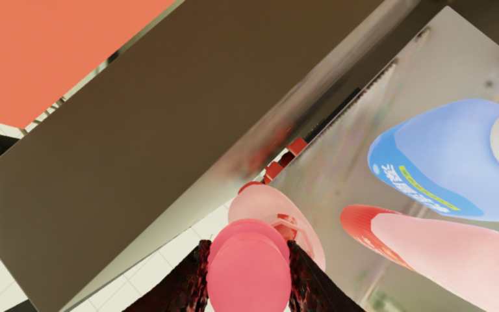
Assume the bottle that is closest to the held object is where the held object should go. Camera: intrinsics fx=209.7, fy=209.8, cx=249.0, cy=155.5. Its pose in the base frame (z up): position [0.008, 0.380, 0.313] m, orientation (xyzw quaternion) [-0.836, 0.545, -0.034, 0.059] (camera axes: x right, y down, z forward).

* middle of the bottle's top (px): (281,254)
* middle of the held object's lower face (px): (249,260)
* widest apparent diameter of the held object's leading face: 87 px
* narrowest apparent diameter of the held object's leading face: 80 px
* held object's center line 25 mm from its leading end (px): (249,281)
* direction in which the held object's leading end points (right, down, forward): [-0.01, 0.20, 0.98]
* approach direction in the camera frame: [0.01, 0.14, 0.99]
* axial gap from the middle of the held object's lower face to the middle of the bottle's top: 2.4 mm
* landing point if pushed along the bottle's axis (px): (249,258)

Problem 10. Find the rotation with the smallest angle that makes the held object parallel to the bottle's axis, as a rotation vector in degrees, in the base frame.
[1, -4, 0]

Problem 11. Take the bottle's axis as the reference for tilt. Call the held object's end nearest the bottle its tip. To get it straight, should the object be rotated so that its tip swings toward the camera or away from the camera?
Toward the camera

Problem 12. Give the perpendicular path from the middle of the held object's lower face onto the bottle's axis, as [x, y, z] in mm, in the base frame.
[7.6, -13.1, 0.0]

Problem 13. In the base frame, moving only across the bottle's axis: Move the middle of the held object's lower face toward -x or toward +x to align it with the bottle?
+x

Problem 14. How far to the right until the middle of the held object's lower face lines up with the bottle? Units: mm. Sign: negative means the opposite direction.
15.1
